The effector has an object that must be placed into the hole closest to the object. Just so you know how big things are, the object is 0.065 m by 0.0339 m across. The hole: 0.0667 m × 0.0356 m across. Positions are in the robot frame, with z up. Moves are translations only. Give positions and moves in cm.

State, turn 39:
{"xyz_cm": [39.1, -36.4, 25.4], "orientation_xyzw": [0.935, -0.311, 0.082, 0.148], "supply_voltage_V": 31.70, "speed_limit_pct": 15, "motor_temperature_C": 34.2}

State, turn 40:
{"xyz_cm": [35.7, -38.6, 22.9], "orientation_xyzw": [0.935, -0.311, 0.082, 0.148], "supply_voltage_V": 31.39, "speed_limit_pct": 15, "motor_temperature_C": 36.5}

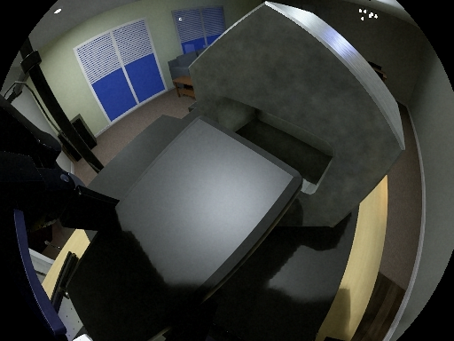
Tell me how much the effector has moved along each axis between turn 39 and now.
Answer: [-3.4, -2.2, -2.5]
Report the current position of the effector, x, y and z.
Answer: [35.7, -38.6, 22.9]
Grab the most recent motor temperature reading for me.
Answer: 36.5 C
